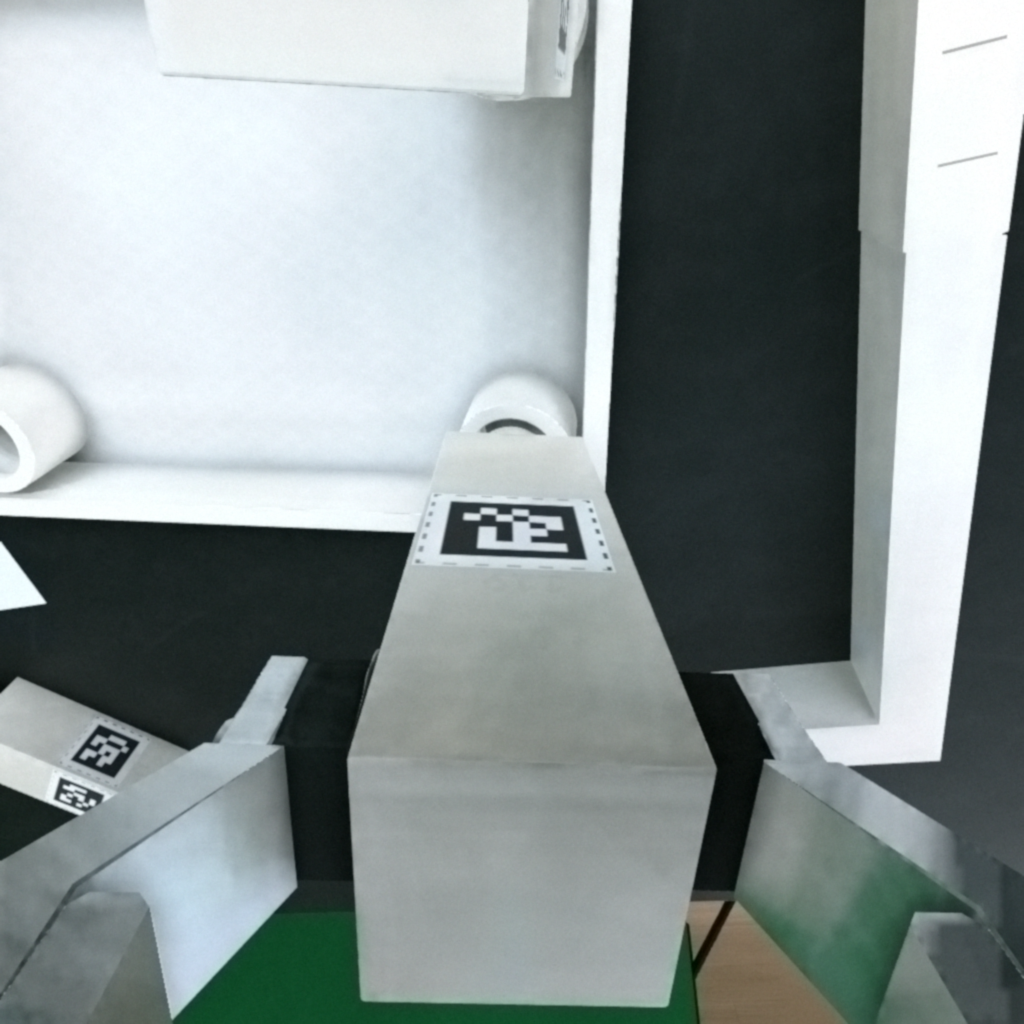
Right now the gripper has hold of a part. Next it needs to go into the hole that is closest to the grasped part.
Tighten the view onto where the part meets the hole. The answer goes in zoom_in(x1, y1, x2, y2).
zoom_in(280, 320, 660, 700)
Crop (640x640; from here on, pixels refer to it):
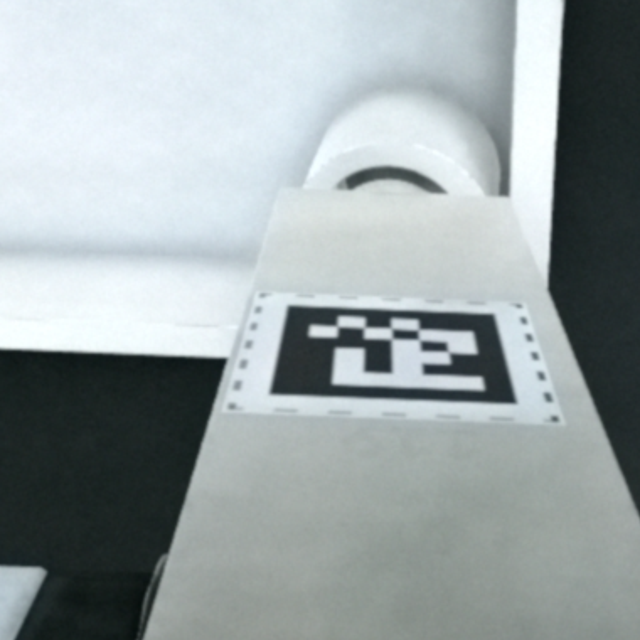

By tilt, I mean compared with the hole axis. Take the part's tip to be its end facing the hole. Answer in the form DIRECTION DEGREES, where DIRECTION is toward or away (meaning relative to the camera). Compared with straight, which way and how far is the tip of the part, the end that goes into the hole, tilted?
away 11

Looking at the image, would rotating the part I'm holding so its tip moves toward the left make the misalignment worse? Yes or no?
Yes

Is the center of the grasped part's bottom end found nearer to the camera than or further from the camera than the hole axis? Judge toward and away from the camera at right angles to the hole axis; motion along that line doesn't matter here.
Nearer
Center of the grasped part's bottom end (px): (388, 240)
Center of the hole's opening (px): (390, 235)
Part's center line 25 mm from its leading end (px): (389, 297)
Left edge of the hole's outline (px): (316, 217)
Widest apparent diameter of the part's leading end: 129 px
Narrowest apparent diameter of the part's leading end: 123 px
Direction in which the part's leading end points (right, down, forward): [-0.01, -0.37, 0.93]
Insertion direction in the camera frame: [0.11, -0.52, 0.85]
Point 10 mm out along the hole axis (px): (383, 265)
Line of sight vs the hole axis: 28 degrees
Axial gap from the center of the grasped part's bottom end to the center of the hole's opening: 5.7 mm
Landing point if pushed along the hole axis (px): (392, 224)
